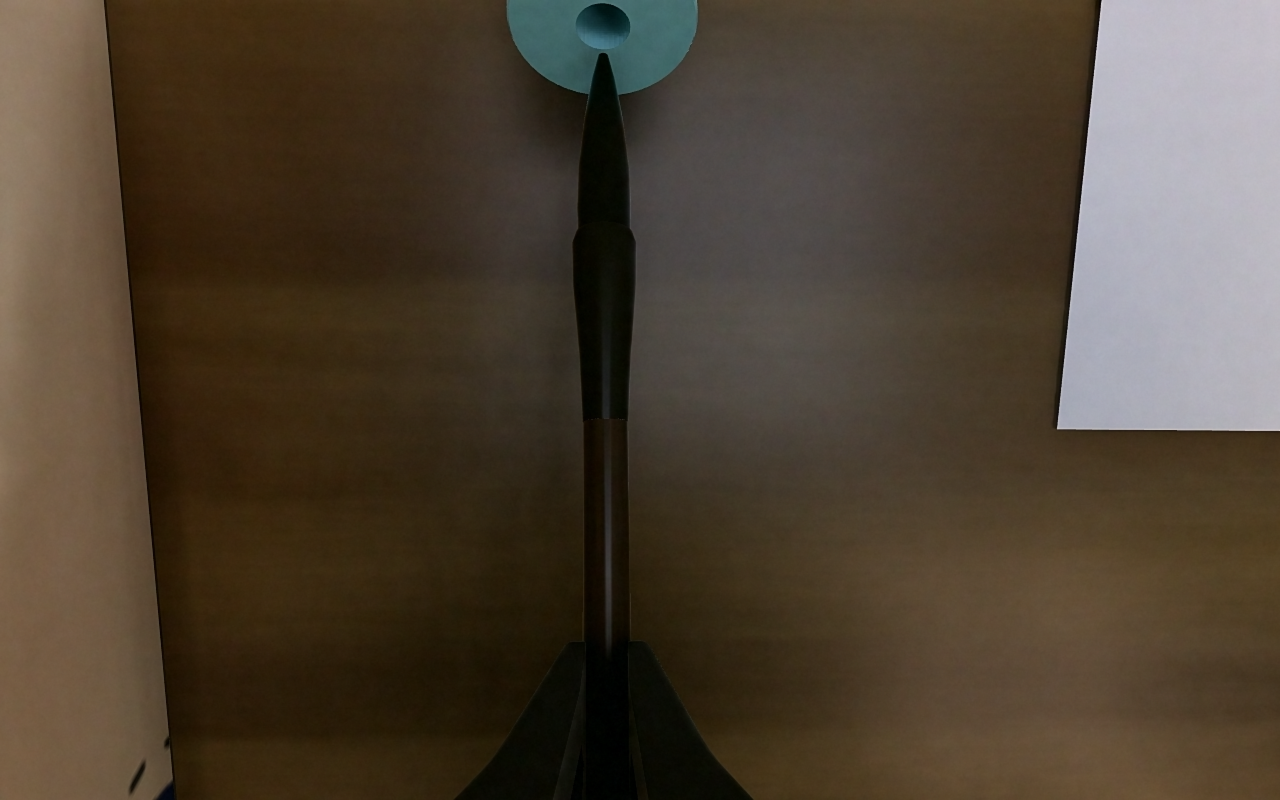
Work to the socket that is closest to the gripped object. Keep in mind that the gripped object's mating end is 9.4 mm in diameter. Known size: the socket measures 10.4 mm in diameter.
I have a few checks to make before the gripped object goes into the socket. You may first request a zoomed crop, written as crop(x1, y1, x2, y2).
crop(470, 0, 730, 260)
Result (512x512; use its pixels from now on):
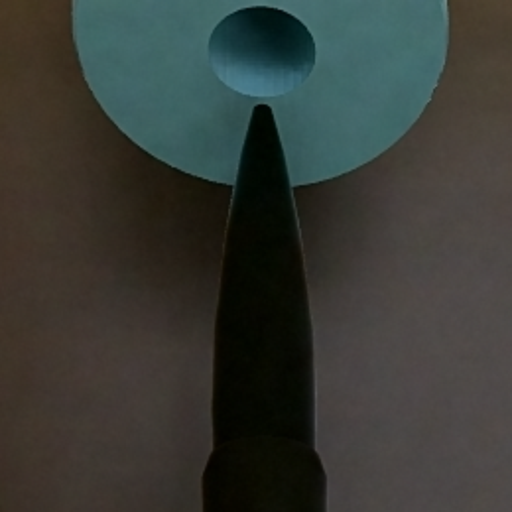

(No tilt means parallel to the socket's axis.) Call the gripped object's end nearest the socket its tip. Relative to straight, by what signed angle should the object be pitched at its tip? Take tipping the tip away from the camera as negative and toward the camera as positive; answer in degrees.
-5°

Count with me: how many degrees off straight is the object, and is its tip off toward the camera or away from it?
5 degrees, toward the camera.

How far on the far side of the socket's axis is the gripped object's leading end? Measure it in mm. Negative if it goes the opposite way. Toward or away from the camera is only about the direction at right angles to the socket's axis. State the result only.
4.4

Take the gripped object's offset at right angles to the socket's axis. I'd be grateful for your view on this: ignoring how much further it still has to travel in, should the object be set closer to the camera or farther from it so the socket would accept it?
closer
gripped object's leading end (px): [262, 105]
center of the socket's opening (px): [261, 53]
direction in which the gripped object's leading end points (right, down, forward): [-0.02, -0.98, 0.19]
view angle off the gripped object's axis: 51 degrees
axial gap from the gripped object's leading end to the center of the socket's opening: 1.8 mm
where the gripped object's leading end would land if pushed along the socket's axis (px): [262, 90]
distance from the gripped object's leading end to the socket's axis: 4.4 mm
